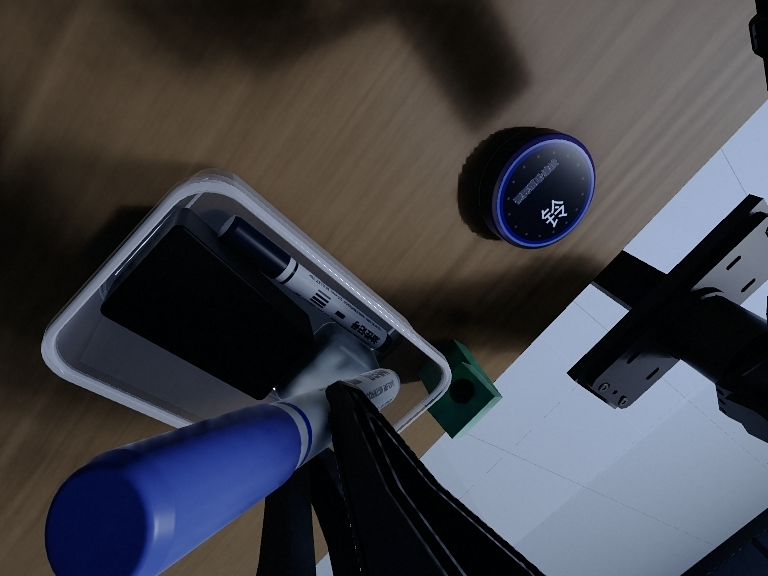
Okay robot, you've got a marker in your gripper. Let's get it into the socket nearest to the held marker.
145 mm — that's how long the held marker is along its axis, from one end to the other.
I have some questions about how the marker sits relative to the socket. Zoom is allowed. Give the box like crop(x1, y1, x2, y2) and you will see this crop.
crop(320, 270, 540, 490)
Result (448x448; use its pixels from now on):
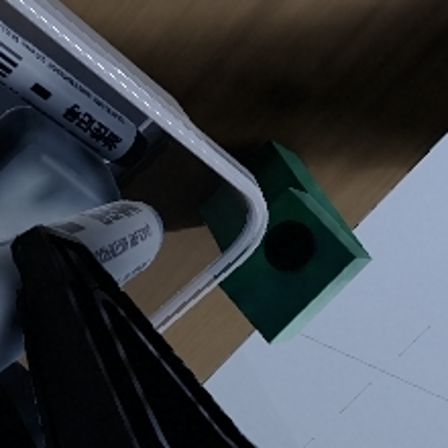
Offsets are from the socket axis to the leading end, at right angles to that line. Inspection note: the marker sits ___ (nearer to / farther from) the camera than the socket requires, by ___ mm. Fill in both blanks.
Farther from, 3.0 mm
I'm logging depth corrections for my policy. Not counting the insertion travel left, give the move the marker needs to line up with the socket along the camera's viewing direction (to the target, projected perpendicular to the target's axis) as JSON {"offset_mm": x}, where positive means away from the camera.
{"offset_mm": -3.0}
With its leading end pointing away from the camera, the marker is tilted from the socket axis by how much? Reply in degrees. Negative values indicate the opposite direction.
11
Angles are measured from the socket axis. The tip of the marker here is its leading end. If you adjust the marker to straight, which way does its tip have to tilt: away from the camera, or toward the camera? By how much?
Toward the camera, 11 degrees
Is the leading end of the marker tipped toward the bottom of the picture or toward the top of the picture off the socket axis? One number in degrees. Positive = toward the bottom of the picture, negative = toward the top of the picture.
-9
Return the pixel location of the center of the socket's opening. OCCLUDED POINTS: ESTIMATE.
(288, 245)
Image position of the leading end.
(131, 234)
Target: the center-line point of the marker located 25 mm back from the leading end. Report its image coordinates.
(99, 251)
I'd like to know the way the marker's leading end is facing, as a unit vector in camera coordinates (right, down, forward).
[0.25, 0.08, 0.96]
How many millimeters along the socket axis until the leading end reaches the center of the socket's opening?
Hard to tell from this far: roughly 99 to 131 mm. A closer look would help.
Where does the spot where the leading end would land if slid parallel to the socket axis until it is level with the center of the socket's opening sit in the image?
(279, 250)
